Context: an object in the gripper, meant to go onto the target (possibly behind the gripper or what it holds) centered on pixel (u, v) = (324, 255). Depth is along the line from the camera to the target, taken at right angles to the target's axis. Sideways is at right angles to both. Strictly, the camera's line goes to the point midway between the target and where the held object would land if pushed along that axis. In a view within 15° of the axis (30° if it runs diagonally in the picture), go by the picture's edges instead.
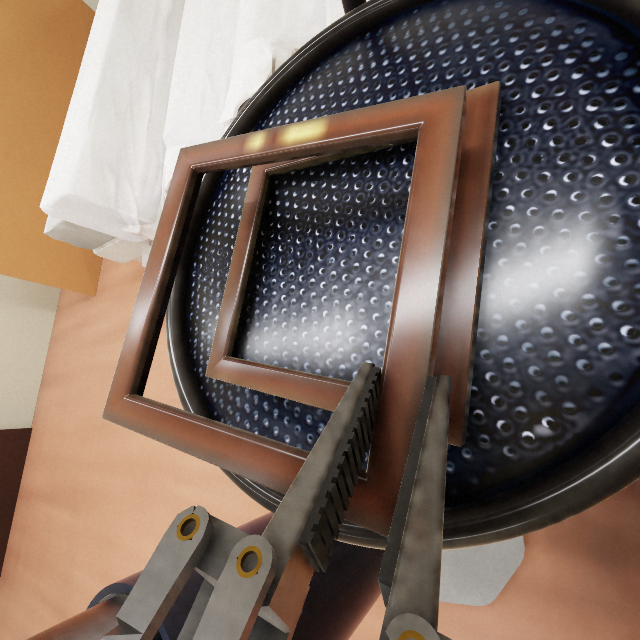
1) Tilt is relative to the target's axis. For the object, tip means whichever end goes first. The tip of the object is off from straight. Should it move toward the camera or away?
toward
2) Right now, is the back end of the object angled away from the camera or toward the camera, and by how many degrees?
Toward the camera, 6 degrees
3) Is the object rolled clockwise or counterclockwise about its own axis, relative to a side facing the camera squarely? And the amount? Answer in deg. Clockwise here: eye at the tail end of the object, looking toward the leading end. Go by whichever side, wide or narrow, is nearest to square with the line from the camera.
counterclockwise, 21 degrees
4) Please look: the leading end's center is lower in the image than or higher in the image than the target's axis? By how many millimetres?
lower, 31.9 mm
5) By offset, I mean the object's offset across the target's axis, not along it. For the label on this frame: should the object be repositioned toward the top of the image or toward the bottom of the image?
Top
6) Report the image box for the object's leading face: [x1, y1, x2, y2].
[124, 111, 466, 530]
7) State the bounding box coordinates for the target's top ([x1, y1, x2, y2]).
[203, 77, 502, 448]
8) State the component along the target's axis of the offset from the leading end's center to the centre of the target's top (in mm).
31.7 mm
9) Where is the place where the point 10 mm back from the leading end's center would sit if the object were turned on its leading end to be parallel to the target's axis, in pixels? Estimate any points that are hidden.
(257, 281)
